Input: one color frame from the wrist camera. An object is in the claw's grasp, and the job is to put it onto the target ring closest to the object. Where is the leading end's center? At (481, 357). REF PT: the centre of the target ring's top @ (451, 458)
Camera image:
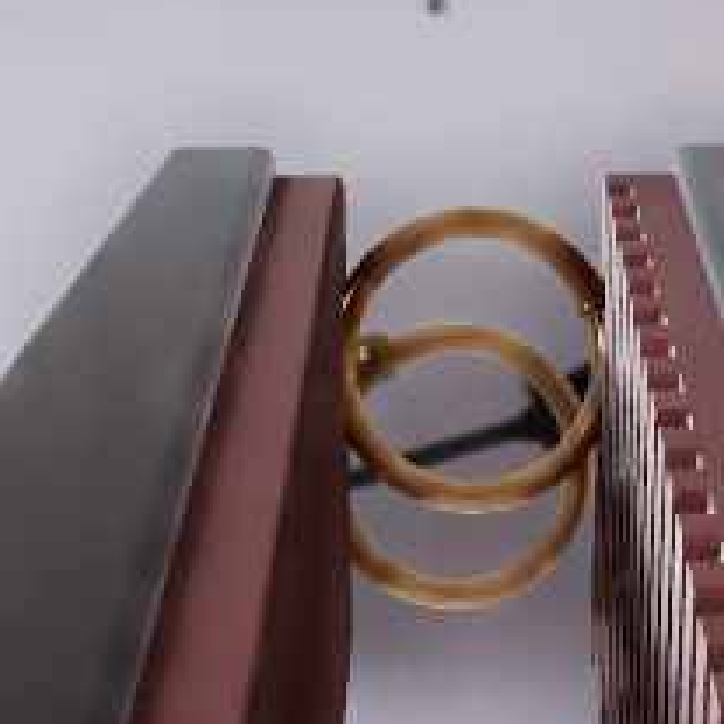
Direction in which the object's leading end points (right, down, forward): [0.02, -0.24, 0.97]

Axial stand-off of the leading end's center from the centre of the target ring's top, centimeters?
Can't tell exactly from nearly end-on: about 0 to 0.9 cm. A look from the side would settle it.
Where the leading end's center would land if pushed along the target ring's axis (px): (471, 362)

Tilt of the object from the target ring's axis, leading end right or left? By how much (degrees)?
Right, 5°

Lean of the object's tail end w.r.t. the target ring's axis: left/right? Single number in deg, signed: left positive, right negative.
+5

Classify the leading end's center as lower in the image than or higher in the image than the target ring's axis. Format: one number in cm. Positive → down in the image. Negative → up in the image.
-0.4

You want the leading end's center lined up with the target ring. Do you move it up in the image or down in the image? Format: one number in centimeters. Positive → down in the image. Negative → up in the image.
+0.4
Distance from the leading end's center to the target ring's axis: 0.4 cm
